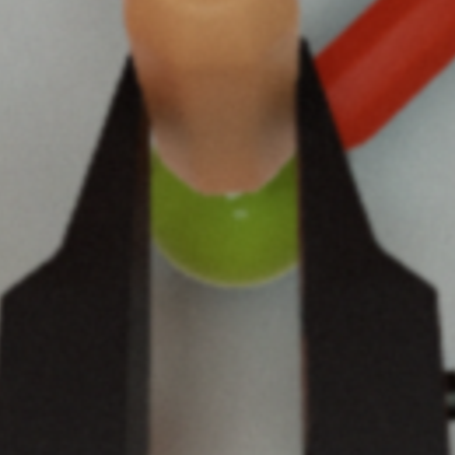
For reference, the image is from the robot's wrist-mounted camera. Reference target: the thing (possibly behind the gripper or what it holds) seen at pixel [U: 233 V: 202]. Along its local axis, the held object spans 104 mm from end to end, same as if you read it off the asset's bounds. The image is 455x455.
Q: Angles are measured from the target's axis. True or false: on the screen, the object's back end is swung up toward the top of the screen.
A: True
